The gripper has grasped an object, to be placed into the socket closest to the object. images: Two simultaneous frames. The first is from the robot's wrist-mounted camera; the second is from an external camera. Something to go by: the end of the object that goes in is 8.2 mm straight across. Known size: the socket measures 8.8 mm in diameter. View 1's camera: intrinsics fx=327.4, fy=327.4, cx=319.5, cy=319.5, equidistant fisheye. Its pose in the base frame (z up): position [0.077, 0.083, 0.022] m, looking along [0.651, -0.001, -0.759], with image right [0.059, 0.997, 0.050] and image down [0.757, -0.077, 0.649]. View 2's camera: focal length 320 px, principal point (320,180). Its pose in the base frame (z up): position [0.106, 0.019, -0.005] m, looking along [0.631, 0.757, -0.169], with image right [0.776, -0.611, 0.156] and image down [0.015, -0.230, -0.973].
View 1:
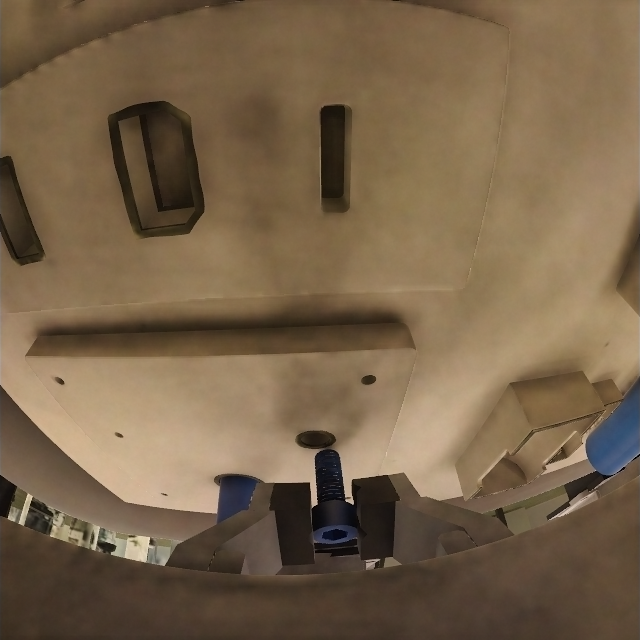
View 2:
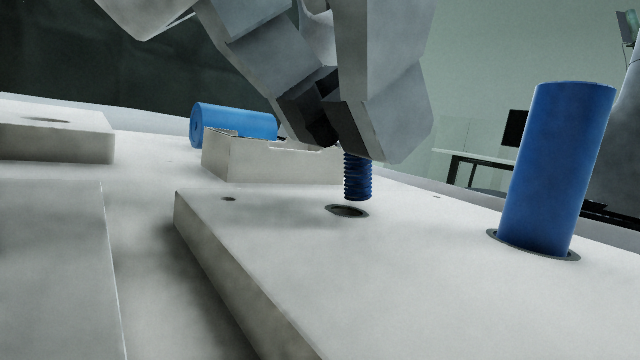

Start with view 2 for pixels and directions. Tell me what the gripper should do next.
Tilt the object's back end 9.8° to the right and 8.1° further from the camera, pivoting on its leading end. Move the object 2.4 mm to the left and 7.1 mm nearer to the camera. Then guide it straight in.
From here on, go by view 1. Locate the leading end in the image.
(327,457)
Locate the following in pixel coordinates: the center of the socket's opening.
(315,440)
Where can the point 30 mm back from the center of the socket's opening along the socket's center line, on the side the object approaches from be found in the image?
(320,534)
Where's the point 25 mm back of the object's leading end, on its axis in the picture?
(334,525)
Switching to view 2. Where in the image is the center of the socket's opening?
(346,210)
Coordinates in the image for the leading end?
(357,196)
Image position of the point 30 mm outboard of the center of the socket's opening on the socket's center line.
(366,99)
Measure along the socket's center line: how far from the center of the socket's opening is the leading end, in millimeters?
3.0 mm
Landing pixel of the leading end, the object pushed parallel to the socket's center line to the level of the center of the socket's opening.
(356,206)
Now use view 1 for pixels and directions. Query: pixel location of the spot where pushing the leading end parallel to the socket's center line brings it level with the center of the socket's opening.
(326,449)
